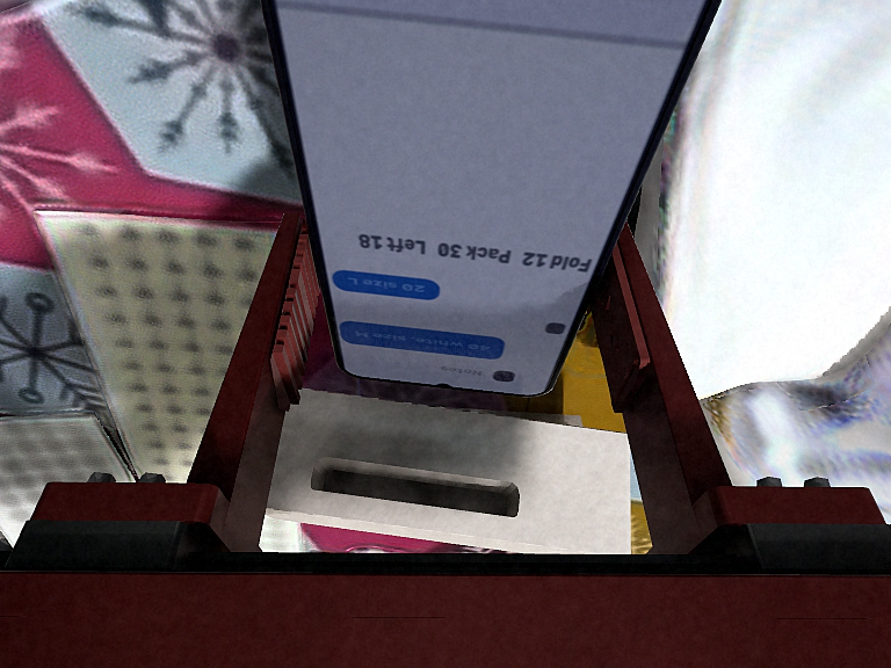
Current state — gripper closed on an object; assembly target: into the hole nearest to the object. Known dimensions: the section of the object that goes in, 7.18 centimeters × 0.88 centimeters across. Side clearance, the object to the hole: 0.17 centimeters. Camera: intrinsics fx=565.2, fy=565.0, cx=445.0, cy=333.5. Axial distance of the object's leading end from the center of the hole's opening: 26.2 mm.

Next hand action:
Tilt the object's rear end 11 degrees toward the bottom of the picture, pivoting on its leading end. Shift the object 8.5 mm to the left and 31.7 mm toward the bottom of the picture. Then guide it straight in.
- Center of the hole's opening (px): (416, 486)
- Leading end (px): (443, 379)
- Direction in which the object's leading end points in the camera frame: [-0.05, 0.56, 0.83]
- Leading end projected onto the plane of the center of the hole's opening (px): (440, 401)
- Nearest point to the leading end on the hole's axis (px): (416, 474)
